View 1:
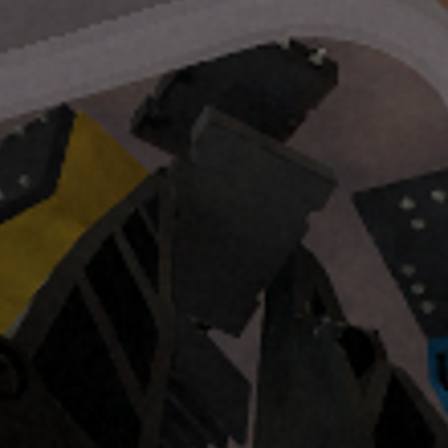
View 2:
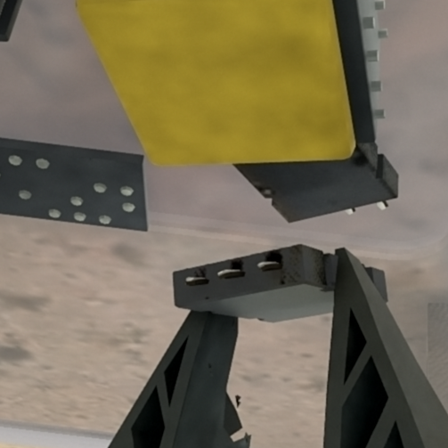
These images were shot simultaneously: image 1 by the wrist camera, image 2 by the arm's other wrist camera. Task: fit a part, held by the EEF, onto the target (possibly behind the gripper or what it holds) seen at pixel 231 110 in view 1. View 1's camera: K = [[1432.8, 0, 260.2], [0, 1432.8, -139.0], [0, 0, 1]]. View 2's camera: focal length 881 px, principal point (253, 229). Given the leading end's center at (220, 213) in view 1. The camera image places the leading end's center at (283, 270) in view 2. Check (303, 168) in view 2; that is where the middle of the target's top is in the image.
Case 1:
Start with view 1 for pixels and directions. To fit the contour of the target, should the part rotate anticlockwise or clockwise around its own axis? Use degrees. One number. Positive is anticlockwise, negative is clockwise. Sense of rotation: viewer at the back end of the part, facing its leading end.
0
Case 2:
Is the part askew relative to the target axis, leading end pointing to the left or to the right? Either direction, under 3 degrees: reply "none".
left
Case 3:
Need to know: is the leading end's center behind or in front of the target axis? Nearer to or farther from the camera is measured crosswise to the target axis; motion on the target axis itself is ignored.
behind
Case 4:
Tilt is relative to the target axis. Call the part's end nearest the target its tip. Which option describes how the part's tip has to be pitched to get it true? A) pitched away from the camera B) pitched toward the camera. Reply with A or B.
B
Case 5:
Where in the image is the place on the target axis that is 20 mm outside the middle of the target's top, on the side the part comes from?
(218, 215)
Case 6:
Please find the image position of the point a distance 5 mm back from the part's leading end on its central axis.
(224, 232)
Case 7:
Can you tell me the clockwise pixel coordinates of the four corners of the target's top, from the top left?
(218, 21), (339, 85), (243, 192), (127, 135)
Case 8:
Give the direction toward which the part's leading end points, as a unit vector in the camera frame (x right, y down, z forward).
[-0.12, -0.25, 0.96]
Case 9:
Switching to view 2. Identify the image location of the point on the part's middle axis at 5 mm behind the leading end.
(286, 305)
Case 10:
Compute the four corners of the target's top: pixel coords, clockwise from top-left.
(202, 135), (323, 98), (399, 199), (288, 224)
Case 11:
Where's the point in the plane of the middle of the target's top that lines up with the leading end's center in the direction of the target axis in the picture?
(293, 165)
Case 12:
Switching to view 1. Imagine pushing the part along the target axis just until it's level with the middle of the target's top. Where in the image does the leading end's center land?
(232, 119)
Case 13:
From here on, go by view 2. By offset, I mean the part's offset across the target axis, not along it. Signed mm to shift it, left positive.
-1.6 mm
